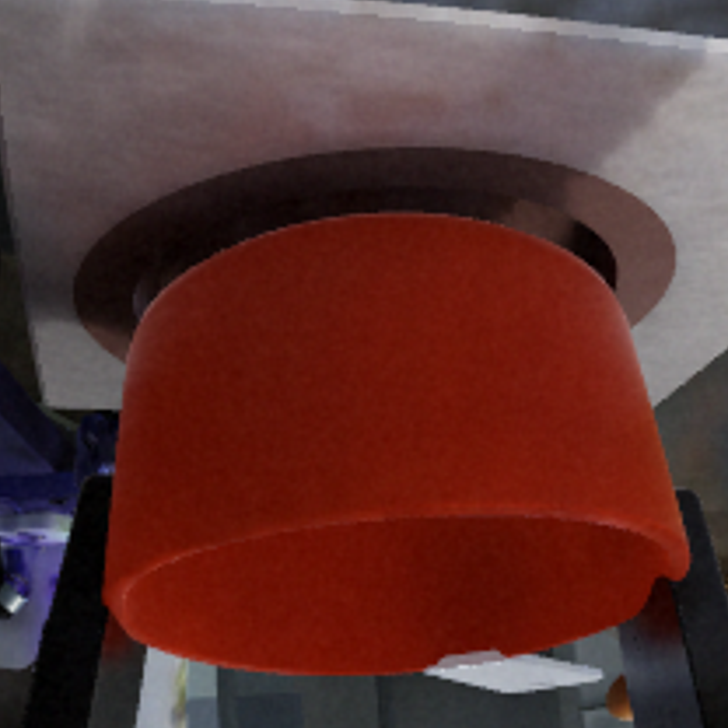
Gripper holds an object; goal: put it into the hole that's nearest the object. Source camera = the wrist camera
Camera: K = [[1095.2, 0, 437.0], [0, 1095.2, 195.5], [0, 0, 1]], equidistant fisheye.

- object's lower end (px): (377, 342)
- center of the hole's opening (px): (377, 309)
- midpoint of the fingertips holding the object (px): (389, 508)
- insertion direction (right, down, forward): [-0.09, -0.87, 0.49]
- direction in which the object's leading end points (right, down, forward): [-0.10, -0.79, 0.60]
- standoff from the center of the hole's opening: 8 mm
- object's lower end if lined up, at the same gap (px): (381, 365)
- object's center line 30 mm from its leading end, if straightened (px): (397, 591)
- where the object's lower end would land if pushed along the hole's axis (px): (373, 283)
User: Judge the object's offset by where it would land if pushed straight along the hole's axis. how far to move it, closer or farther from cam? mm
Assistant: farther, 8 mm
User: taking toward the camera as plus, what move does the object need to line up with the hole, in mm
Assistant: -8 mm
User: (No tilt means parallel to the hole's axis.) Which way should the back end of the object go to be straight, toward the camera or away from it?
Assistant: Away from the camera, by 8°.
